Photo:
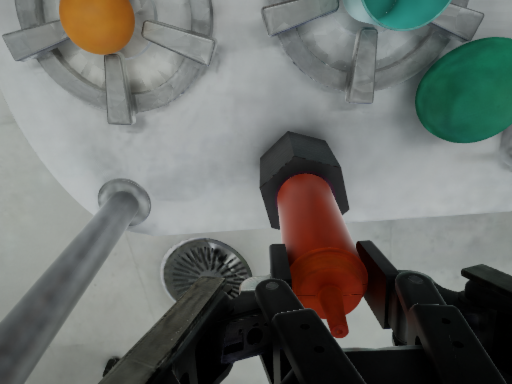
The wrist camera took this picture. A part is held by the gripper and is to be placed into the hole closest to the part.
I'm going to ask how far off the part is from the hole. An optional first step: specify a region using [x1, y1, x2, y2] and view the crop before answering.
[220, 140, 430, 350]
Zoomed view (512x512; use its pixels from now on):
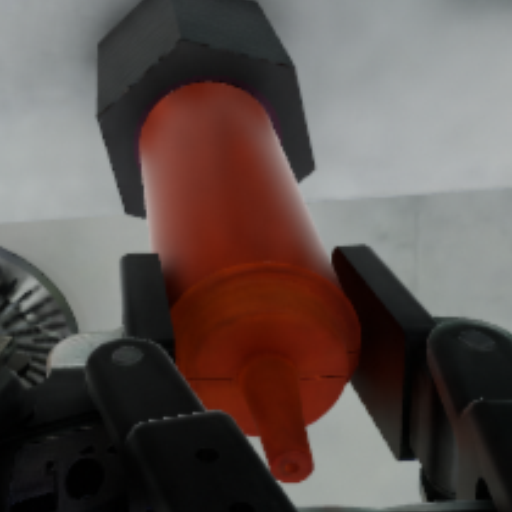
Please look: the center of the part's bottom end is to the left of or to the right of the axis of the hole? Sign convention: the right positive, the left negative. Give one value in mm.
-0.3
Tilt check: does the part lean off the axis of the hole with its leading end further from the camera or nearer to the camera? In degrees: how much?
0°
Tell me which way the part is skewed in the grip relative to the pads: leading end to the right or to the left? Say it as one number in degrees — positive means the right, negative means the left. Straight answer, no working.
2
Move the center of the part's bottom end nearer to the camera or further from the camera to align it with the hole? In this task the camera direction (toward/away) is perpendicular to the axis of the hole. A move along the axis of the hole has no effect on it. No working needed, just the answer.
Further
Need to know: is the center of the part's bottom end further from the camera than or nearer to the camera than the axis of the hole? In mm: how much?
Nearer, 4.1 mm
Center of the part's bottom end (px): [205, 142]
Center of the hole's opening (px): [207, 144]
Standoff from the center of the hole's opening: 7.3 mm
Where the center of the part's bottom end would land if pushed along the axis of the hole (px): [203, 131]
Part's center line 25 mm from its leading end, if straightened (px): [217, 187]
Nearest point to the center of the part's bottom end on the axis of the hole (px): [210, 156]
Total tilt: 0°
